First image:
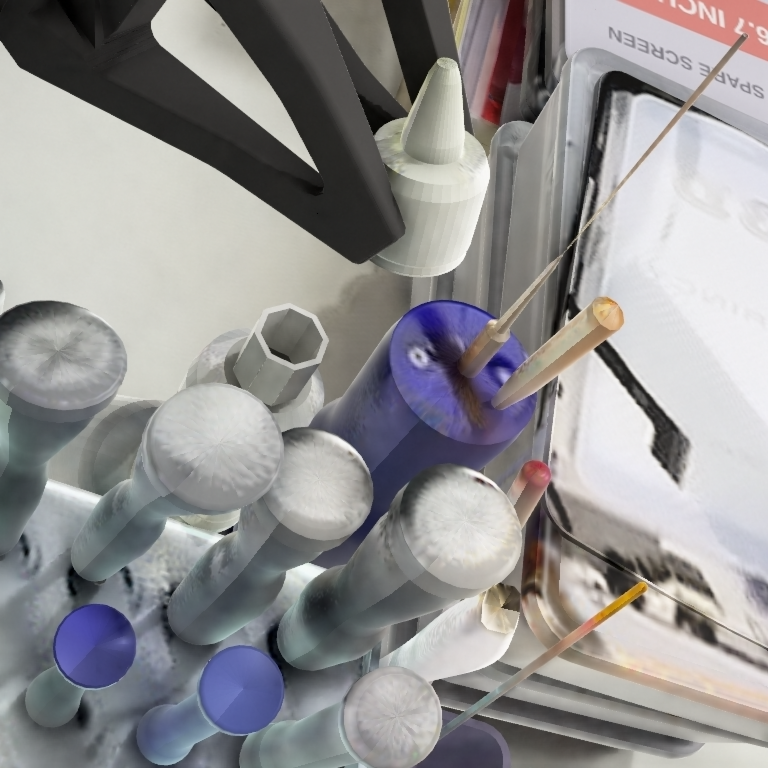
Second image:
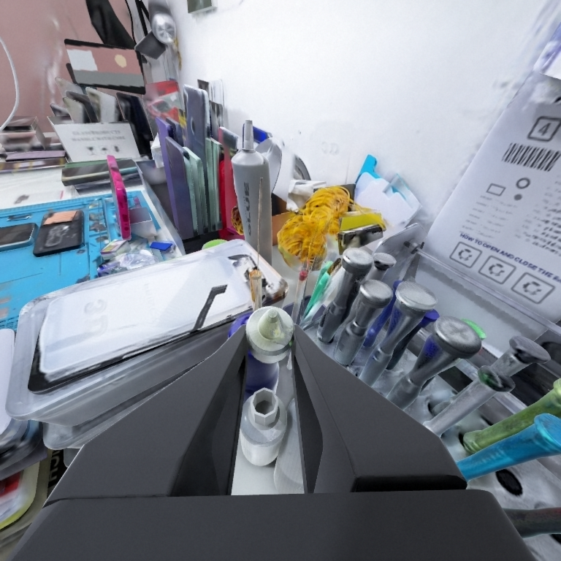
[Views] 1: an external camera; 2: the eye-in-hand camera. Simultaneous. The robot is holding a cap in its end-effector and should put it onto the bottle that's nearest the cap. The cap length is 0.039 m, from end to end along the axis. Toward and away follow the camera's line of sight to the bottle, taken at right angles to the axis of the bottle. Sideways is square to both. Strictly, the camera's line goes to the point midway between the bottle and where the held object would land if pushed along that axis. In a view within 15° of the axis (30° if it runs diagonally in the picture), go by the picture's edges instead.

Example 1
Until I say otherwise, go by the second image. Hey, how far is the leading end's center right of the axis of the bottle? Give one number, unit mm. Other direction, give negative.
2
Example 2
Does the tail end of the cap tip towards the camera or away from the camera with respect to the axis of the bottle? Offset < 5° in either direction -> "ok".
Towards
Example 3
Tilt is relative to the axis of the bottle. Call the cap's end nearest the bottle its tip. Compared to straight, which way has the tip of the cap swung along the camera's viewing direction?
Away from the camera
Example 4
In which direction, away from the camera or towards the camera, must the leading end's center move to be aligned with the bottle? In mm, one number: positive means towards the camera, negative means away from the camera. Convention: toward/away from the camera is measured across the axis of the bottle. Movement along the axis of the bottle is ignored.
10
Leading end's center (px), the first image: (409, 237)
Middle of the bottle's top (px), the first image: (292, 335)
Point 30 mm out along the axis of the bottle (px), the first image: (336, 264)
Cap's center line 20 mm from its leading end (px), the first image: (430, 154)
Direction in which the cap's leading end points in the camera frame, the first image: [-0.17, 0.65, 0.74]
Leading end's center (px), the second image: (269, 341)
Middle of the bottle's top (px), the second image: (264, 401)
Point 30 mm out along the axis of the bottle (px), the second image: (264, 381)
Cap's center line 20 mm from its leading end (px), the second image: (269, 328)
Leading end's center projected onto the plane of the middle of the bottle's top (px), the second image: (267, 385)
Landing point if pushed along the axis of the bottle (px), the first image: (316, 371)
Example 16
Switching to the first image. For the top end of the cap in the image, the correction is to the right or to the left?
right
